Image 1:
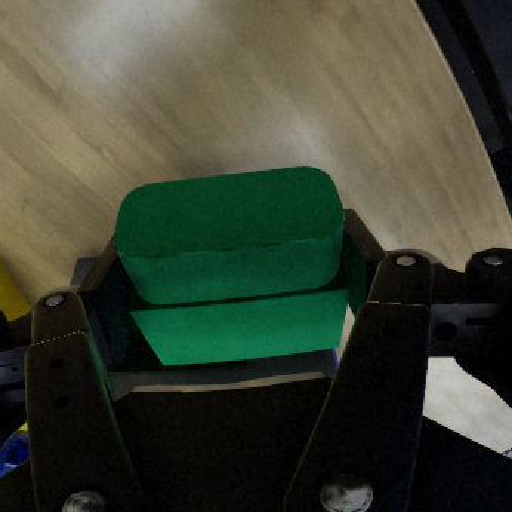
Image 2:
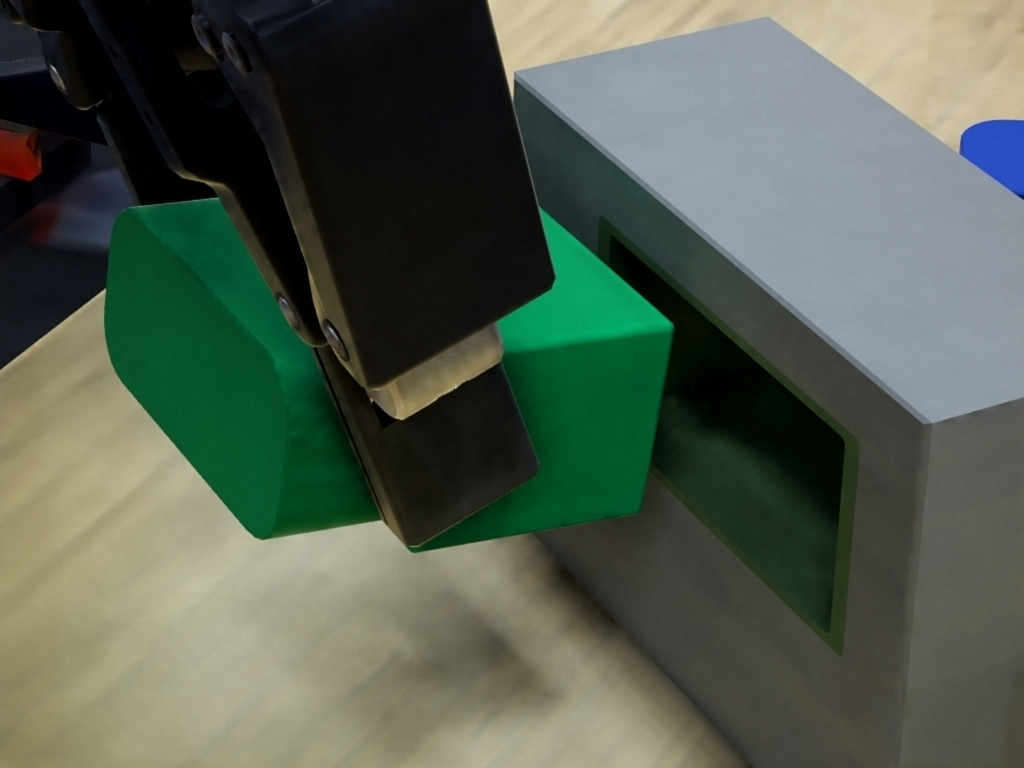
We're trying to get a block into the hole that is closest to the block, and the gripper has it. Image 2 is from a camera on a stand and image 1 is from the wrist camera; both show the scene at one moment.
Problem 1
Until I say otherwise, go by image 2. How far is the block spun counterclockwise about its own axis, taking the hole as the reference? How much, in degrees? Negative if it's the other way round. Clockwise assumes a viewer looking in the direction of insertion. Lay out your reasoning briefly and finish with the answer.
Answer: Across its leading end, its midline runs from [533, 411] to [563, 226]
Matched to the hole, that would run from [533, 412] to [562, 225]
So it's rolled about 1° clockwise
Answer: -1

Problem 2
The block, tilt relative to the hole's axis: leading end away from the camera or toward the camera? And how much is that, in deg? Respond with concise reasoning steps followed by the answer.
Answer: If it were straight, the block would be seen about 65° from end-on
It's seen about 60° from end-on
Its back end leans 65 - 60 = 5° toward the camera, so its leading end points away from the camera
Answer: 5° away

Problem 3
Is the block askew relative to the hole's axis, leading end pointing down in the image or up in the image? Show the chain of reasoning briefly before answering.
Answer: Leading end at [548, 320]
50 mm back along its center line: [244, 362]
If it were straight, that would be at [239, 398]
The difference has a component of 33.2 px up in the image
At about 7.04 px/mm, that's 33.2 / 7.04 = 4.7 mm
Its back end leans asin(4.7 / 50) = 5° that way, so its leading end points down in the image
Answer: down

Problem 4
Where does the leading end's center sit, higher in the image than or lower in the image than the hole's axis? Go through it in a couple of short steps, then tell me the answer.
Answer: Leading end at [548, 320], hole at [715, 427]
Gap along the axis ≈ 9.1 mm
Pushed straight in, it lands at [601, 306]
Its miss has a component of 145.9 px up in the image
Scale that way ≈ 6.84 px/mm
Offset = 145.9 / 6.84 = 21.3 mm
Answer: higher

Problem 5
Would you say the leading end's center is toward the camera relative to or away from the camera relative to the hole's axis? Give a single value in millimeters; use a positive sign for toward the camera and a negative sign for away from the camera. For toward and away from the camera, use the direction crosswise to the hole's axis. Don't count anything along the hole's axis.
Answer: -26.2

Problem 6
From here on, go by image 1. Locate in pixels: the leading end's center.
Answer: [247, 320]

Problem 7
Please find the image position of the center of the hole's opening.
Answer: [163, 336]

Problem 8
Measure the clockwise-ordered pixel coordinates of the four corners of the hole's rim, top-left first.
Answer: [95, 309], [241, 299], [247, 364], [82, 372]

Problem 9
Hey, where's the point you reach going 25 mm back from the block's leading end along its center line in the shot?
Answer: [239, 282]

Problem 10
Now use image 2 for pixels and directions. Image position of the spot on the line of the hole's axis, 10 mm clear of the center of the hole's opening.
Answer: [655, 444]

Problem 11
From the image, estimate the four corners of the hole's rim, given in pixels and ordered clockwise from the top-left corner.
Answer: [609, 232], [845, 439], [829, 636], [603, 416]

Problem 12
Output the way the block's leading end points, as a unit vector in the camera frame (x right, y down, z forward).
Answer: [0.86, -0.13, 0.49]

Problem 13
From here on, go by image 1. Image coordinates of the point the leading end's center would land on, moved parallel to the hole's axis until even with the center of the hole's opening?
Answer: [249, 334]

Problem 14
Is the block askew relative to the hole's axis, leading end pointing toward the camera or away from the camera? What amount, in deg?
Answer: 7° away

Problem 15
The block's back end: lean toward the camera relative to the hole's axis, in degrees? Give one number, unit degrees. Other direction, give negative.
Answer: 7
